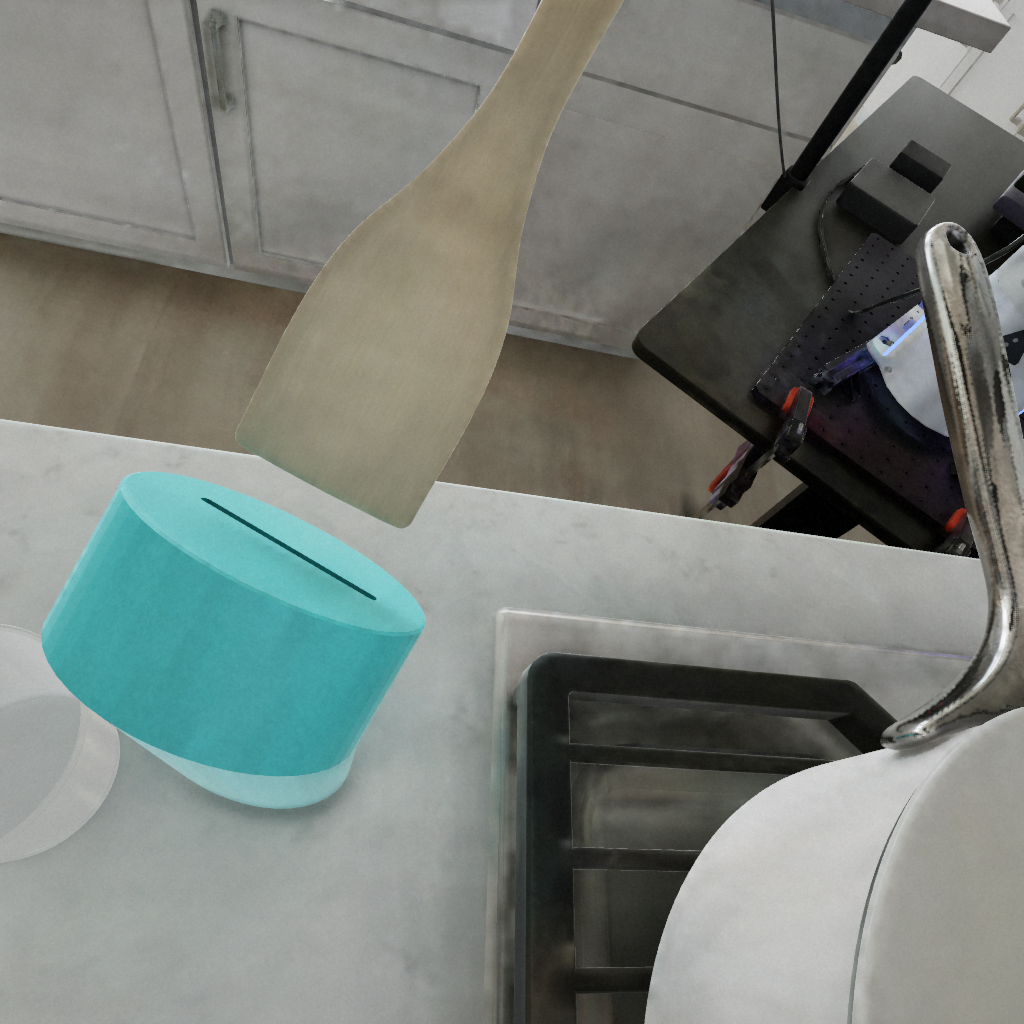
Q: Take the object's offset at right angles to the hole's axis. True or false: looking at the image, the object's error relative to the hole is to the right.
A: False
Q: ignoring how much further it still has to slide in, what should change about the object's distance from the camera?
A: make it closer
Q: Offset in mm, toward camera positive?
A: -4.8 mm
